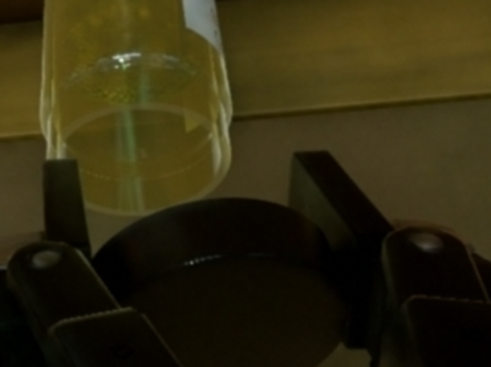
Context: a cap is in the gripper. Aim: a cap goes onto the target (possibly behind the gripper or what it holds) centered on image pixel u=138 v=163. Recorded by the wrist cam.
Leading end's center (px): (204, 281)
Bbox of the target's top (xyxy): [47, 102, 231, 216]
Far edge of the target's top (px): (144, 216)
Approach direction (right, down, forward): [0.02, -0.76, 0.65]
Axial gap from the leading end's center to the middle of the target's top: 33.4 mm
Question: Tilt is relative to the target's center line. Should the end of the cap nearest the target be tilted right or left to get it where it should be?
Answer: right
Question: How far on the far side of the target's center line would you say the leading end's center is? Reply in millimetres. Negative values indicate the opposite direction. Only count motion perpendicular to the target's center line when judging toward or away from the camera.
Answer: -7.5
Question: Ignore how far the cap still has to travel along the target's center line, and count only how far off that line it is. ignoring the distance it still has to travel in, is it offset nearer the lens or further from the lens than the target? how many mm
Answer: nearer the lens, 7.5 mm
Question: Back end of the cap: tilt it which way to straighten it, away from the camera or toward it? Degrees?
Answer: Away from the camera, 6°
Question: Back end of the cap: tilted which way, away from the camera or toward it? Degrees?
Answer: Toward the camera, 6°
